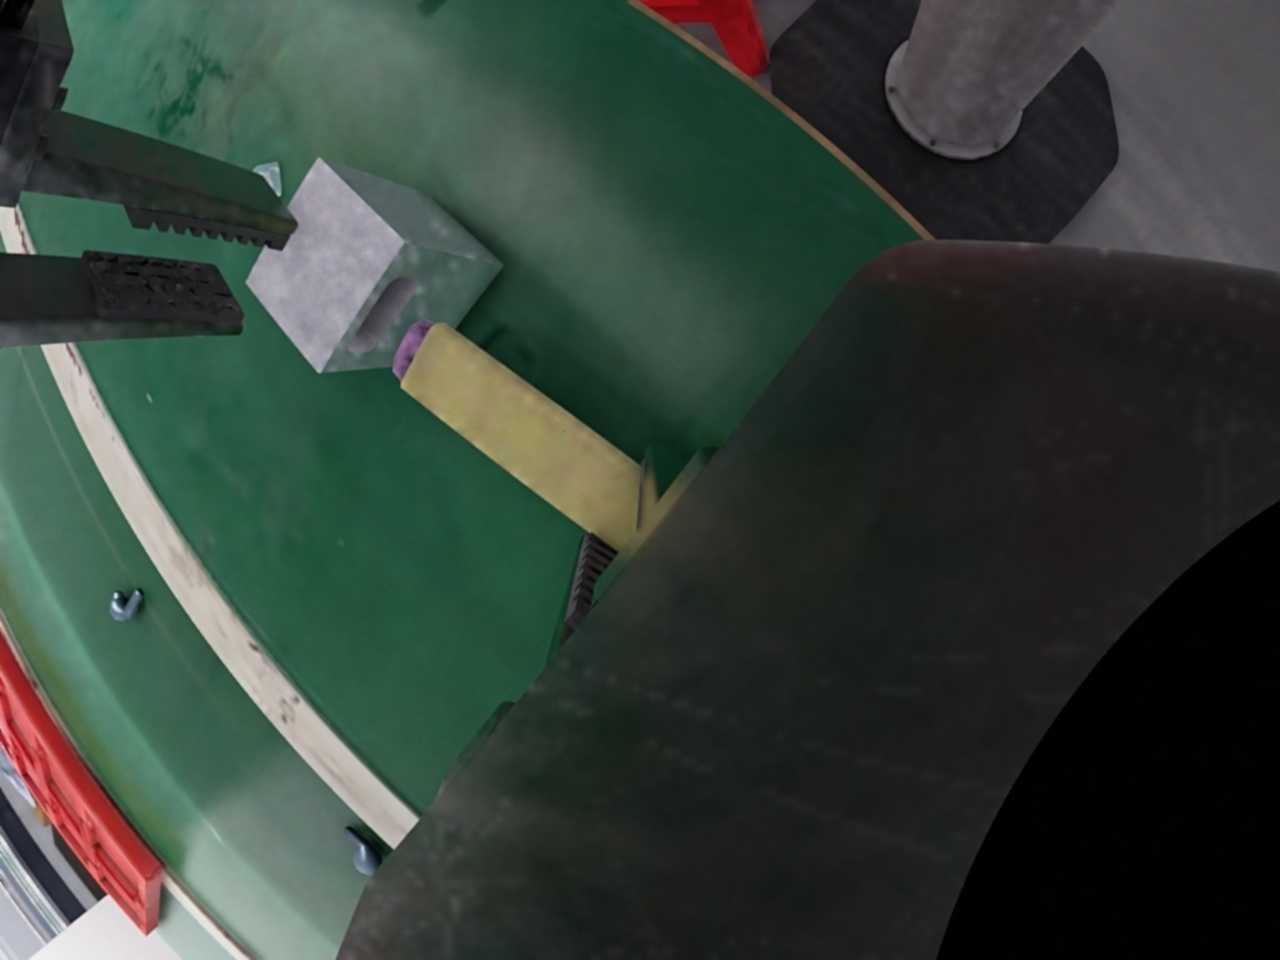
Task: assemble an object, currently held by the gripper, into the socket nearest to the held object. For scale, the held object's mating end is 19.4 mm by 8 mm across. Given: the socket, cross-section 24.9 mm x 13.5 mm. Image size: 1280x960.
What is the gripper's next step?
Tilt the object's rear end 8° toward the bottom of the picture, pivoting on its leading end. Then push it straight in.
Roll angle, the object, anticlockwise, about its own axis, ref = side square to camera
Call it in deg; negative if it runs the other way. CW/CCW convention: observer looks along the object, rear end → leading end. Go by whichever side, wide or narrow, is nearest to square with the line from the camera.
21
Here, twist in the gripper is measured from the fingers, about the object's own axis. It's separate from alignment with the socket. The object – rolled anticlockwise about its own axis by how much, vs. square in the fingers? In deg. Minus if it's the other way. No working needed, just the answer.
-1
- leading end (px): [406, 342]
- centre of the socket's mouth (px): [383, 315]
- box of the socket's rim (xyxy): [348, 277, 418, 352]
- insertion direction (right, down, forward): [-0.71, -0.70, 0.03]
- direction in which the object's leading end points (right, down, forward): [-0.80, -0.59, 0.02]
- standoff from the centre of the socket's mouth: 11.5 mm
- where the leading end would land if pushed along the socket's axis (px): [379, 314]
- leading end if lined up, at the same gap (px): [409, 343]
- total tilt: 8°
